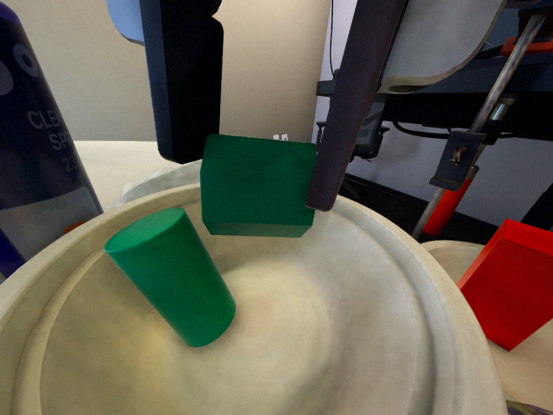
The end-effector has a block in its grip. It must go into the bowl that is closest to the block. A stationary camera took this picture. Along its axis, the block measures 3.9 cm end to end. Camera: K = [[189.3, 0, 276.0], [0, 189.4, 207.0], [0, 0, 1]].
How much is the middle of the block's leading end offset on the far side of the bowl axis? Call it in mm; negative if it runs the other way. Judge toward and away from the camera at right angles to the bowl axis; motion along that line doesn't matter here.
+6.4
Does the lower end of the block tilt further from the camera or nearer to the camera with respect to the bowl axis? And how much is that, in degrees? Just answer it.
Nearer, 8.3°
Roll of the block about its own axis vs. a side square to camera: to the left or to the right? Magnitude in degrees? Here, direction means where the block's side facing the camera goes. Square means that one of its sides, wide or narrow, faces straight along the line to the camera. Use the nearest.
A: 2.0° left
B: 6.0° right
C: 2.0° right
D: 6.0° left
C
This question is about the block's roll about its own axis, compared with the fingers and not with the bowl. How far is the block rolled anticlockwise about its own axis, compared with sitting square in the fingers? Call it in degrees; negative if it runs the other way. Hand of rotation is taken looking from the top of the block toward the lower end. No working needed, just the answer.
+24.3
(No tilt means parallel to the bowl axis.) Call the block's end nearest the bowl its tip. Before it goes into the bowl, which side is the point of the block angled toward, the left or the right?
It's angled toward the left.
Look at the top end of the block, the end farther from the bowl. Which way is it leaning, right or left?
Right
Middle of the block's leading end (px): (257, 227)
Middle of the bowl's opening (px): (251, 242)
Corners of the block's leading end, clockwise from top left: (218, 217), (293, 220), (302, 239), (209, 236)
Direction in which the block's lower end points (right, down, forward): [-0.09, 0.93, 0.34]
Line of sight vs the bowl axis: 50.8°
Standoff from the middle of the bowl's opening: 3.0 mm
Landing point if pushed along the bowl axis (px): (257, 233)
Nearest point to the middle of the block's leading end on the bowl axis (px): (251, 236)
